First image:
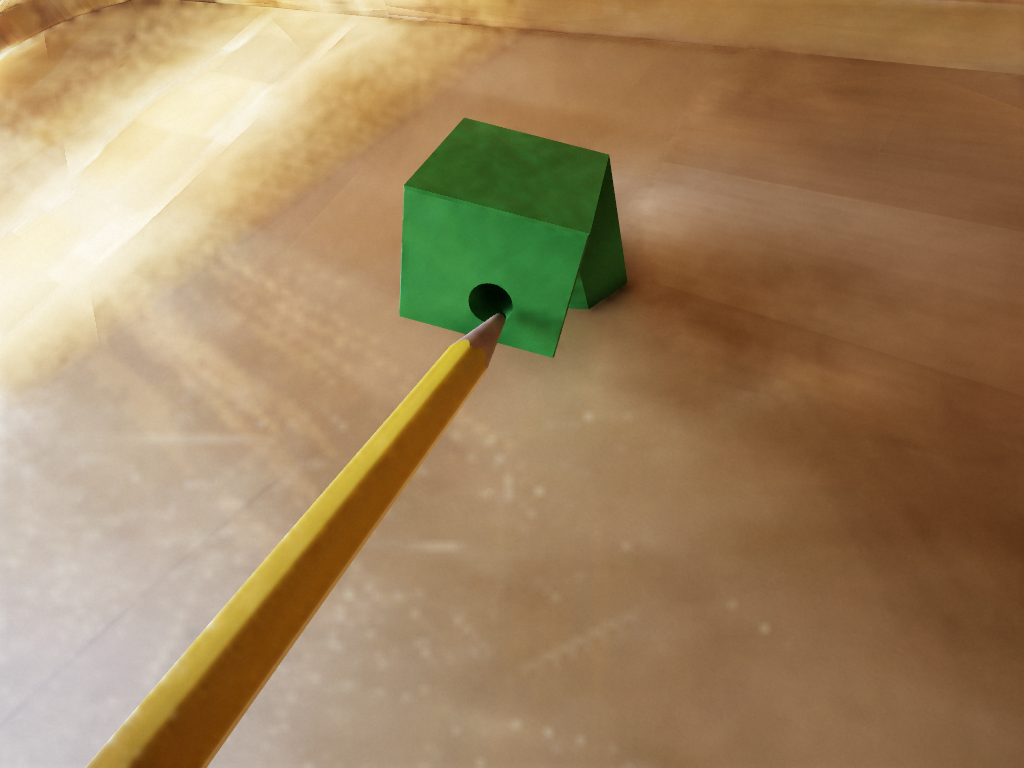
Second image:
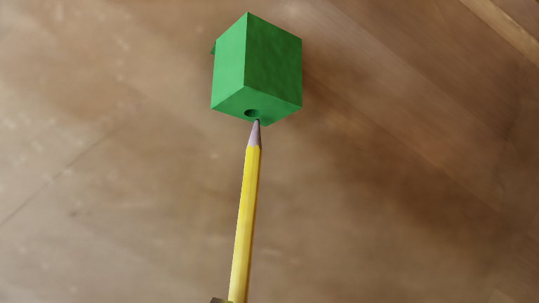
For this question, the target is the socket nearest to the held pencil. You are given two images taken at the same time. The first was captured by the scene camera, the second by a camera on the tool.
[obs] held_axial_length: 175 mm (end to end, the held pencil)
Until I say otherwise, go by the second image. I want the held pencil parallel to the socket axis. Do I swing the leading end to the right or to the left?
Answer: Left
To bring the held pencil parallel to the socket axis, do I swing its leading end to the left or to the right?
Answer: Left
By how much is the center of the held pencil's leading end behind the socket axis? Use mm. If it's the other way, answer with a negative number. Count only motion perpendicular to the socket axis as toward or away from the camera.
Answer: 2.0
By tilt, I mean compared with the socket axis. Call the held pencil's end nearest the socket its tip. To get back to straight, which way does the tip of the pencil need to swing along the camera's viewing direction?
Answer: Toward the camera
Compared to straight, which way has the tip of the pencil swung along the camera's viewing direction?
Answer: Away from the camera
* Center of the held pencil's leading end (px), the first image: [502, 315]
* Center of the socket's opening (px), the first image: [490, 304]
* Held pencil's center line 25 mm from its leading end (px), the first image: [443, 392]
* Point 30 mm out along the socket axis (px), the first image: [440, 419]
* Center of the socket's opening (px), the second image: [253, 113]
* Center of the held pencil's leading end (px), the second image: [257, 118]
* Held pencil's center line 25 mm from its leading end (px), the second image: [251, 167]
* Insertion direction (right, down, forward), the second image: [0.03, -0.94, 0.35]
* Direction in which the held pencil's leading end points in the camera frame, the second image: [0.08, -0.86, 0.50]
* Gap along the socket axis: 1.7 mm
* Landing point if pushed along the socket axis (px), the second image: [257, 115]
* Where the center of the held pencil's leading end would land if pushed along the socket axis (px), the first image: [504, 310]
